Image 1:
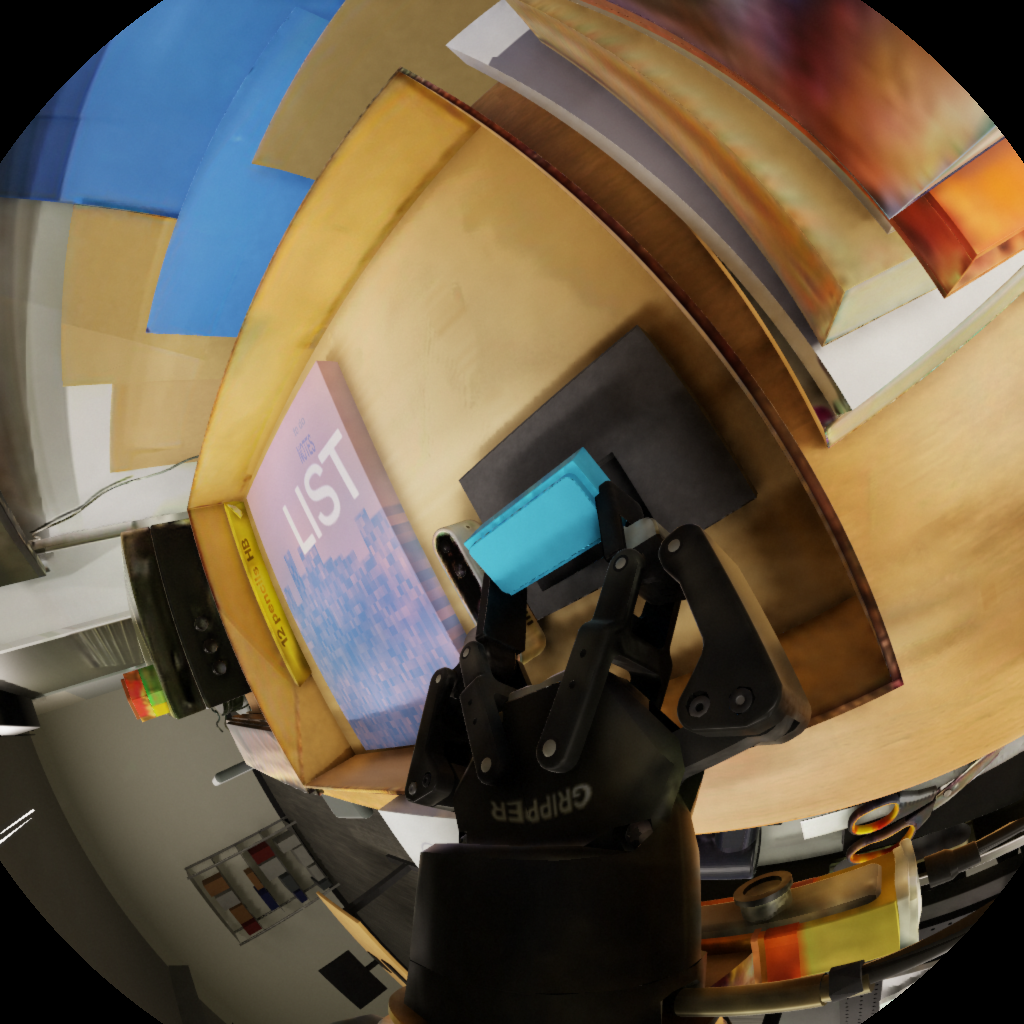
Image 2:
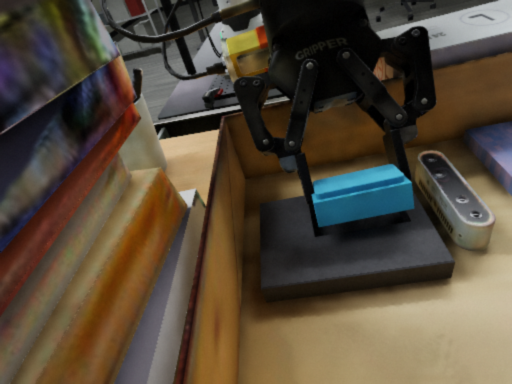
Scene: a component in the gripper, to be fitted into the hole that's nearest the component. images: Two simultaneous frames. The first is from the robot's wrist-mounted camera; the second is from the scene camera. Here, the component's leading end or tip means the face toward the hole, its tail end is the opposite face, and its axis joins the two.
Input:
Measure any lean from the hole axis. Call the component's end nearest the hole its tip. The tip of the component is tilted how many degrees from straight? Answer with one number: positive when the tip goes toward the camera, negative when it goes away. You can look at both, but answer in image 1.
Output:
-6°

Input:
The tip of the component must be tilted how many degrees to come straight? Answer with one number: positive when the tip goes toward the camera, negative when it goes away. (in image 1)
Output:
+6°

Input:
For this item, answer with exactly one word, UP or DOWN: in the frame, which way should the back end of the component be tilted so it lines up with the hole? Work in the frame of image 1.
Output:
UP

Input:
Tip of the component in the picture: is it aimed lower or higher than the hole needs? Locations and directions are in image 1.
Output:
higher

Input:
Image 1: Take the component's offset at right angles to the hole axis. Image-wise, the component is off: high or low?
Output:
High

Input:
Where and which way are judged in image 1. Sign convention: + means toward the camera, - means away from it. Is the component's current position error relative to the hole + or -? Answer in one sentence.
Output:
The error is -.

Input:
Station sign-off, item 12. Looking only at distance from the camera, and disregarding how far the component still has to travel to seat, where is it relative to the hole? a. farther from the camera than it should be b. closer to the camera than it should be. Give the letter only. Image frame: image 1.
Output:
a
